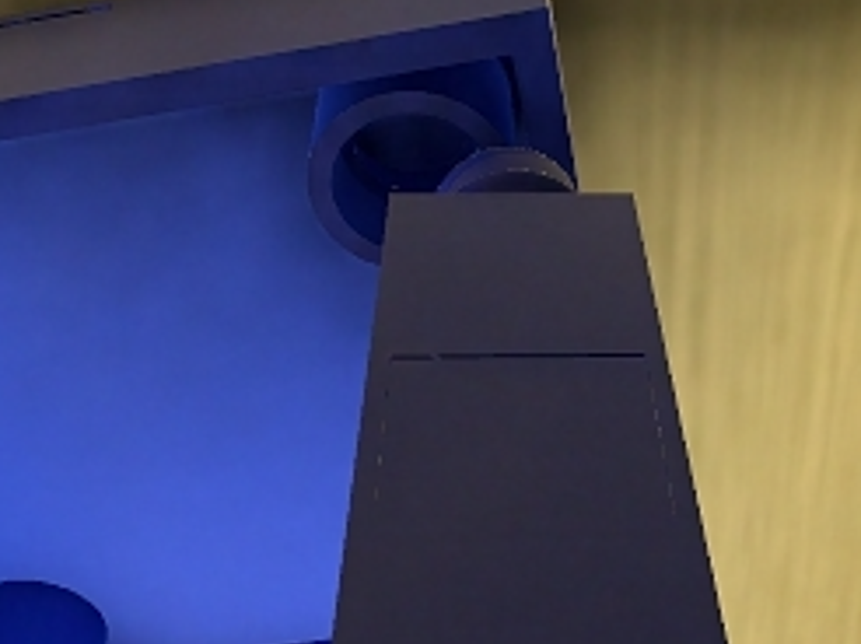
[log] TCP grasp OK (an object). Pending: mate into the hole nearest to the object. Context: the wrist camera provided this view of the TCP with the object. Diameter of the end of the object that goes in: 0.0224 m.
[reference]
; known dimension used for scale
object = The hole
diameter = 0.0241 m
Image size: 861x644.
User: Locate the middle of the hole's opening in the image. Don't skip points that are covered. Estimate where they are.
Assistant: x=412, y=185
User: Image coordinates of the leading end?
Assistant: x=508, y=209
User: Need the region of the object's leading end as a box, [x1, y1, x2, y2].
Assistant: [436, 143, 579, 272]
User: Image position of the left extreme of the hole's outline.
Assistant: x=330, y=185
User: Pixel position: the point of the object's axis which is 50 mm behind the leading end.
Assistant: x=514, y=410
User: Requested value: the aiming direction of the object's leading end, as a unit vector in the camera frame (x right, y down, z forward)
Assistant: [-0.05, -0.55, 0.83]
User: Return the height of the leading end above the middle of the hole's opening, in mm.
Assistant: 13.1 mm
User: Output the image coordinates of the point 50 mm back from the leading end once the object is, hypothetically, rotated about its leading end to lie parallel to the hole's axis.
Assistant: x=522, y=449
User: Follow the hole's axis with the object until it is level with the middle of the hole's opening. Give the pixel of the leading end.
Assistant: x=505, y=161
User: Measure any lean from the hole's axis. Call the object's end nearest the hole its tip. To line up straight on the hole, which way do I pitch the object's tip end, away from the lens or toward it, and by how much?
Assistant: Toward the lens, 7°
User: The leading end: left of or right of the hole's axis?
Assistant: right
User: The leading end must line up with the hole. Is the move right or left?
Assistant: left
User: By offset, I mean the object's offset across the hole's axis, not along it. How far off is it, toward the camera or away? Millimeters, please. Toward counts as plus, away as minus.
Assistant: +4.2 mm
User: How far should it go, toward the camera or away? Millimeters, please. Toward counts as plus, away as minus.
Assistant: -4.2 mm
